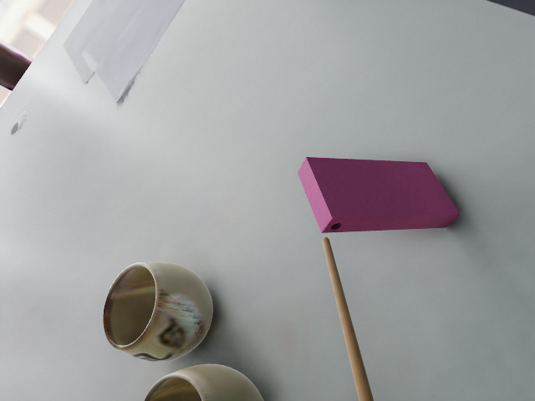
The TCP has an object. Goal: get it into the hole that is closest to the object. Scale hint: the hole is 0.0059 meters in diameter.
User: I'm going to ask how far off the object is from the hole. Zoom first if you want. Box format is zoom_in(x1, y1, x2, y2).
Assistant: zoom_in(260, 190, 360, 290)
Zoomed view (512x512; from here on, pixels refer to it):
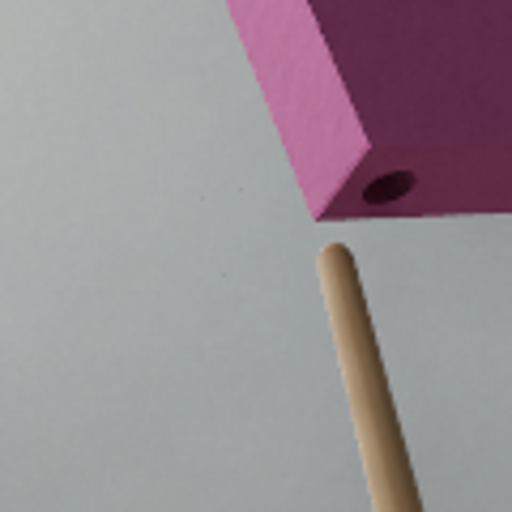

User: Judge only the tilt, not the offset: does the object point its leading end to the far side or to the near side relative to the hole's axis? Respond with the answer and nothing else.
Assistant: far side

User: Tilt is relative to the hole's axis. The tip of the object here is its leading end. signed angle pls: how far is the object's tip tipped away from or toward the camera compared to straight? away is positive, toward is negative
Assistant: +16°

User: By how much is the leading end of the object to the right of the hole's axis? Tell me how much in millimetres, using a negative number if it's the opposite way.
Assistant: -7.8

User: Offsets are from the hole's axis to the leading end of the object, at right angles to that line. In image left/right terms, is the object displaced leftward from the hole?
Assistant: Yes

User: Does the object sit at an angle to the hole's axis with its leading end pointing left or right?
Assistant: right
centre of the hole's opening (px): (389, 187)
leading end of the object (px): (332, 248)
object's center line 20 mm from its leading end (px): (371, 401)
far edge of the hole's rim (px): (394, 200)
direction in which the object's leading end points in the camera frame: [-0.08, -0.65, 0.75]
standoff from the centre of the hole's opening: 4.6 mm
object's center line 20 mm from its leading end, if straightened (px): (402, 422)
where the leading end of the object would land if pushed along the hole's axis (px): (317, 210)
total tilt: 17°
